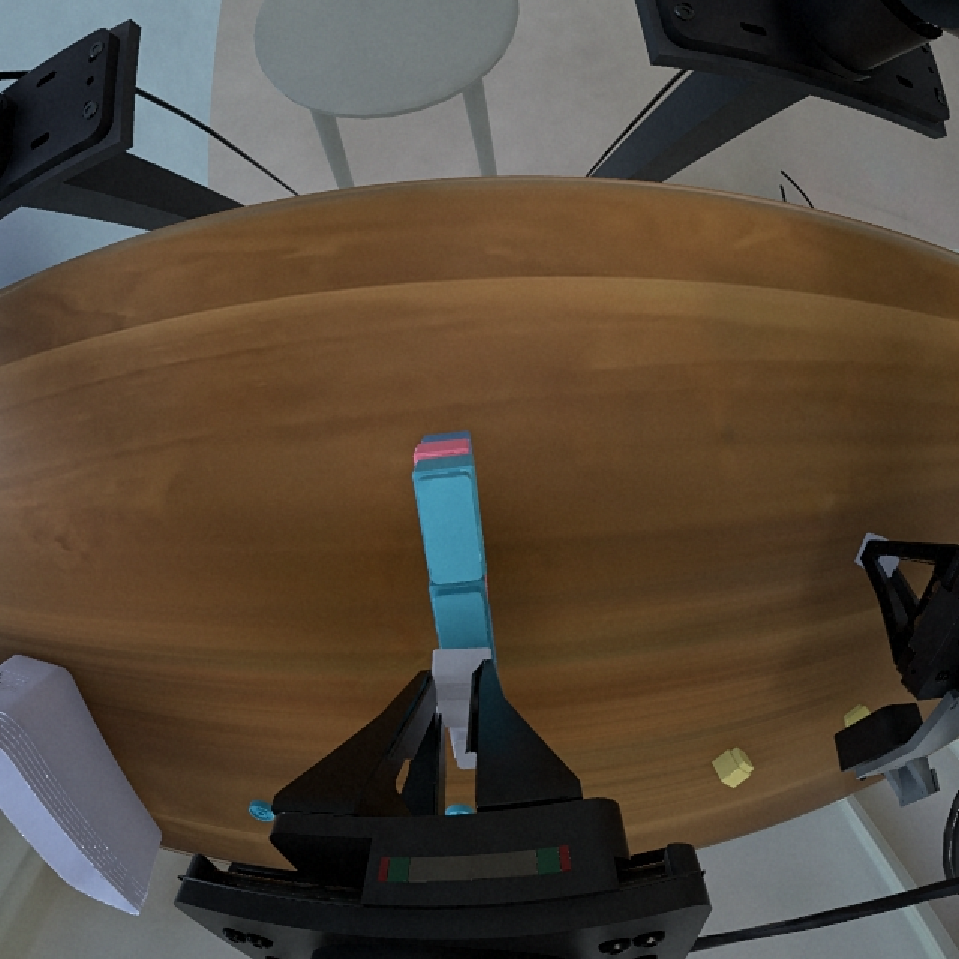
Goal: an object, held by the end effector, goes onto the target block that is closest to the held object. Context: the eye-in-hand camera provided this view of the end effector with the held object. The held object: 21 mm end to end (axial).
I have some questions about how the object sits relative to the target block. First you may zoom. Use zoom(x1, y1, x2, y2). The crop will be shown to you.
zoom(360, 530, 550, 720)
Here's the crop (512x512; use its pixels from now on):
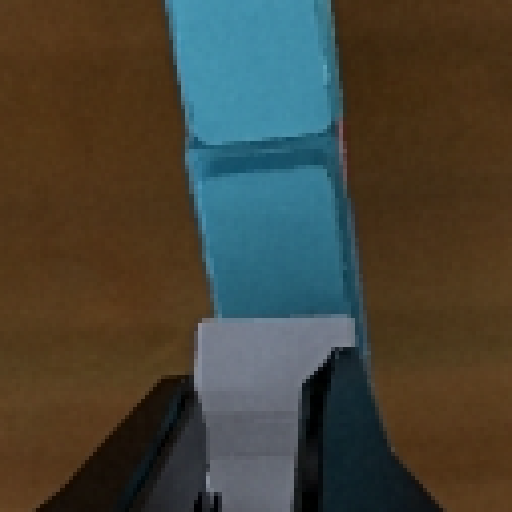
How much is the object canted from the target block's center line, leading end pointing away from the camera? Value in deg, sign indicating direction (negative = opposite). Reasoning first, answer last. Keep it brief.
Leading end at x=279, y=364
20 mm back along its center line: x=279, y=489
If it were straight, that would be at x=280, y=467
The difference has a component of 24.6 px away from the camera
At about 5.73 px/mm, that's 24.6 / 5.73 = 4.3 mm
Its tail end leans asin(4.3 / 20) = 12° that way, so its leading end points towards the camera
Answer: -12
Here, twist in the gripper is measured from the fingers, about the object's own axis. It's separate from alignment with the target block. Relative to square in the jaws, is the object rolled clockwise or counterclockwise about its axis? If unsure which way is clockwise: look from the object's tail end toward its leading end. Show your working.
Across its leading end, its midline runs from x=204, y=366 to x=355, y=362
Square in the fingers, that would run from x=206, y=373 to x=354, y=354
So it's rolled about 9° clockwise
Answer: Clockwise
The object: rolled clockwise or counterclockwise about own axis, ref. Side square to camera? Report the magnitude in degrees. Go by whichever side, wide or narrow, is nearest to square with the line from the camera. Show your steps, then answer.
Across its leading end, its midline runs from x=204, y=366 to x=355, y=362
Square to the camera, that would run from x=203, y=363 to x=355, y=364
So it's rolled about 3° counterclockwise
Answer: 3° counterclockwise
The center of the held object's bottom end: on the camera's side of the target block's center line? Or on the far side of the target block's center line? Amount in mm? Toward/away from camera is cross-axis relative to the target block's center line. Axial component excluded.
7.9 mm to the far side
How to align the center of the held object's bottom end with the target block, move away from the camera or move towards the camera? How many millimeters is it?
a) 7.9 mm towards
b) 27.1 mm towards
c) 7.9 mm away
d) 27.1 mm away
a
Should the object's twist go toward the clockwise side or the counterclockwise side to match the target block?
counterclockwise
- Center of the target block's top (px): x=280, y=290
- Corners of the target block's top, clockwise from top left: x=193, y=178, x=330, y=164, x=359, y=388, x=235, y=400
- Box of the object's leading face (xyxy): [196, 314, 356, 410]
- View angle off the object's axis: 52°
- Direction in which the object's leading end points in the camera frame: [-0.02, -0.50, 0.86]
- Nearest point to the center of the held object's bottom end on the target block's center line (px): x=280, y=318
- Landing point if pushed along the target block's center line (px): x=279, y=335
